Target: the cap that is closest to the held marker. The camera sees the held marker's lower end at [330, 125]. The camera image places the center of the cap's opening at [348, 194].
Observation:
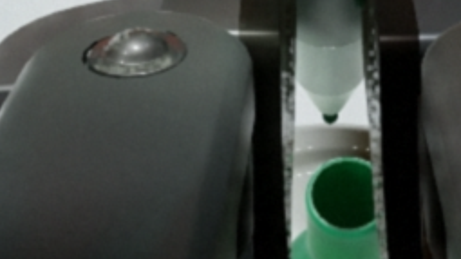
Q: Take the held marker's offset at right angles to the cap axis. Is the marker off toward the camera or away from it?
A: away

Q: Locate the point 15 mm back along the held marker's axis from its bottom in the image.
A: [329, 57]

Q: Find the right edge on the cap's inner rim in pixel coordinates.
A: [385, 195]

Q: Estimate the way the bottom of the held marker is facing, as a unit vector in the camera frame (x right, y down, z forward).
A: [0.04, 0.57, 0.82]

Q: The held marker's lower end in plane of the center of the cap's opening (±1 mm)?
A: No

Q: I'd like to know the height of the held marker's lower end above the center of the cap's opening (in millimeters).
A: 14

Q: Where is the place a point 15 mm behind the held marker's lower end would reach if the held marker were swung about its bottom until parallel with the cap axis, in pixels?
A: [329, 56]

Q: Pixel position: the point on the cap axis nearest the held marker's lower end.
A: [349, 141]

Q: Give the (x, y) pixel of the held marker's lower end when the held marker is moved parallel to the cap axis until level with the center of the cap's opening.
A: [330, 179]
